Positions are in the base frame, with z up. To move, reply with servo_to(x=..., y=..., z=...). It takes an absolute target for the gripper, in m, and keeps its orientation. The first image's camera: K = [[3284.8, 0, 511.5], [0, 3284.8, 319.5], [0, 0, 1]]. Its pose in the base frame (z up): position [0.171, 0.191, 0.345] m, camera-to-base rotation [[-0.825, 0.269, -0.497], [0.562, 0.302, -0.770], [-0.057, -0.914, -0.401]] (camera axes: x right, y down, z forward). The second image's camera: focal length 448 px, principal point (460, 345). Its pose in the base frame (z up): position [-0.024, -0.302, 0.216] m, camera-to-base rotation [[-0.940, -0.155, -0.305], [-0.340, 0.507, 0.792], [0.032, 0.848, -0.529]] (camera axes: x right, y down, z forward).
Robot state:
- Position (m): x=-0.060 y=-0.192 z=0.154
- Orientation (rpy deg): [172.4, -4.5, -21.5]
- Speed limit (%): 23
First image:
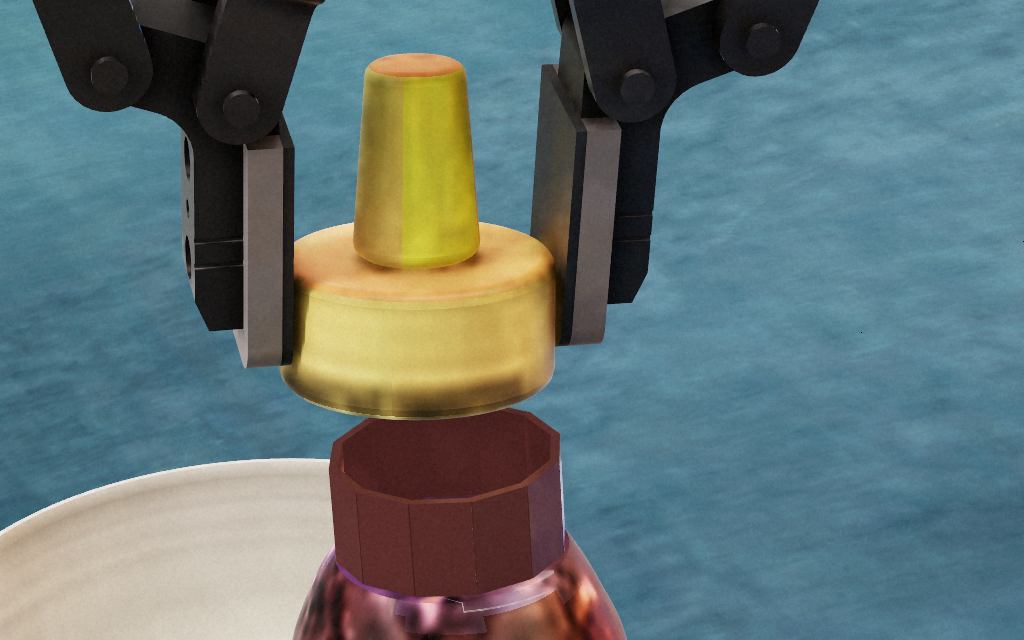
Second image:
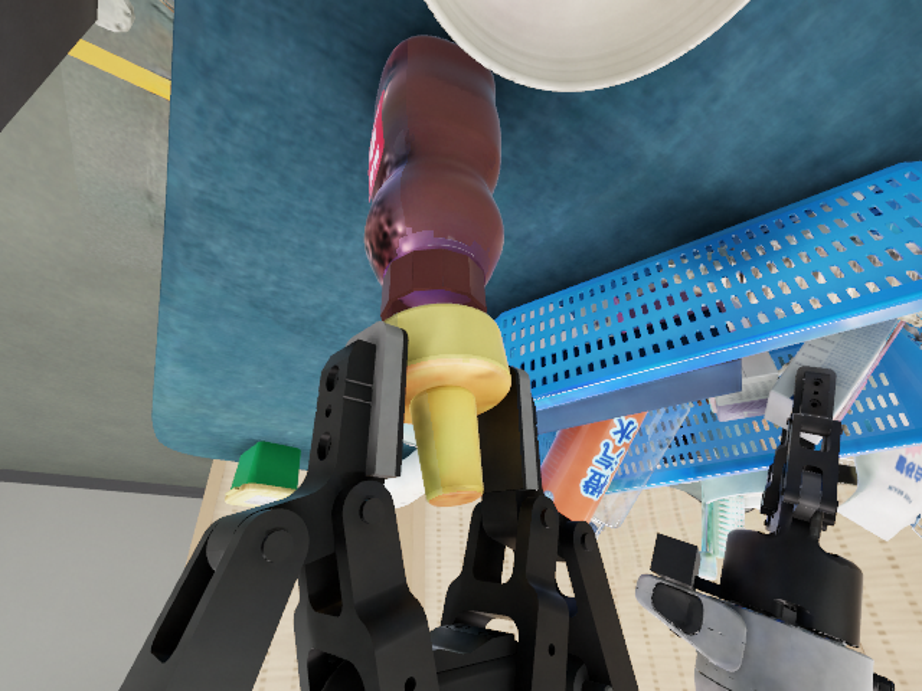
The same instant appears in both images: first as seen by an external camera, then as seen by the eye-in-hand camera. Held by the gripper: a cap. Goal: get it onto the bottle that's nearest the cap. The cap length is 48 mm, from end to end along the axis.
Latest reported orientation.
[172.4, -4.5, -21.5]
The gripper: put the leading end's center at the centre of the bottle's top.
servo_to(x=-0.061, y=-0.188, z=0.143)
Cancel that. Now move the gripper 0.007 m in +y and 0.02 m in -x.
servo_to(x=-0.080, y=-0.185, z=0.154)
